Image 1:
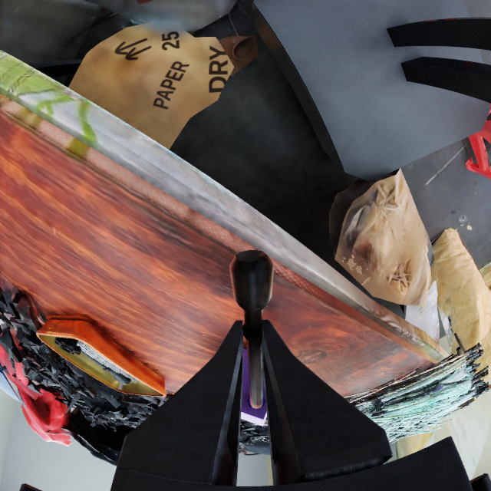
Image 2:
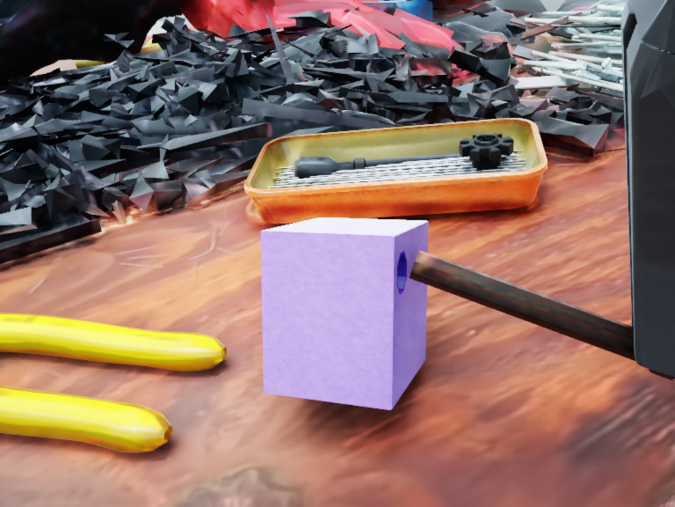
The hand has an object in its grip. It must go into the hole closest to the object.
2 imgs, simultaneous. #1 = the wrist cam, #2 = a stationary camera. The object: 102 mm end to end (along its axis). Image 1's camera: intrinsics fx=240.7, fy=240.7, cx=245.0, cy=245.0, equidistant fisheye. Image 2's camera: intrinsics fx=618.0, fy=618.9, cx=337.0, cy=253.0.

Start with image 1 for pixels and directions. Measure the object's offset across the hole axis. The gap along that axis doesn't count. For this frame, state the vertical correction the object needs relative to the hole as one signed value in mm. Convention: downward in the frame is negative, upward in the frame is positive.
+2.9 mm
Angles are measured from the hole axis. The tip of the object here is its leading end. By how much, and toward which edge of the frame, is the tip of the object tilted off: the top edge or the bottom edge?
20° toward the bottom edge
